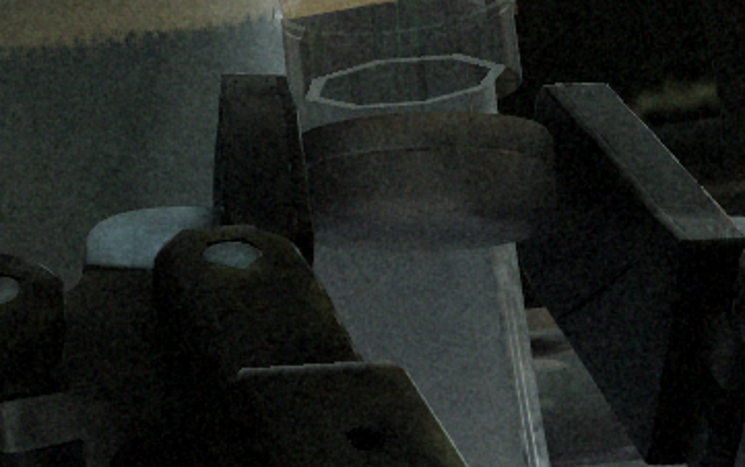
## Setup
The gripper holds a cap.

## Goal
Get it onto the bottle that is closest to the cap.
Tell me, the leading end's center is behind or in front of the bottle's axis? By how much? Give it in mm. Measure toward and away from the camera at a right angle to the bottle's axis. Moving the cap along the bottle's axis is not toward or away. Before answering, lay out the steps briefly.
Leading end at [418, 140], bottle at [403, 83]
Gap along the axis ≈ 6.7 mm
Pushed straight on, it lands at [411, 76]
Its miss has a component of 5.5 px toward the viewer
Scale that way ≈ 2.39 px/mm
Offset = 5.5 / 2.39 = 2.3 mm
Answer: 2.3 mm in front
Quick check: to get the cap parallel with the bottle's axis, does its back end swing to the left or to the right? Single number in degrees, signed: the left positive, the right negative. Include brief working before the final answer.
Leading end at [418, 140]
10 mm back along its center line: [424, 239]
If it were straight, that would be at [430, 239]
The difference has a component of 6.8 px to the left
At about 10.17 px/mm, that's 6.8 / 10.17 = 0.7 mm
Its back end leans asin(0.7 / 10) = 4° that way, so its leading end points to the right
Answer: -4
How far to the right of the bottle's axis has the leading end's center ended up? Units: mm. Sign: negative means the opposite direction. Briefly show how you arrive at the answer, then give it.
Leading end at [418, 140], bottle at [403, 83]
Gap along the axis ≈ 6.7 mm
Pushed straight on, it lands at [411, 76]
Its miss has a component of 8.0 px to the right
Scale that way ≈ 9.82 px/mm
Offset = 8.0 / 9.82 = 0.8 mm
Answer: +0.8
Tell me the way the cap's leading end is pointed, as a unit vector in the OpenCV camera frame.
[-0.02, -0.96, 0.27]
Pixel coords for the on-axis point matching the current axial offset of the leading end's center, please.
[411, 146]
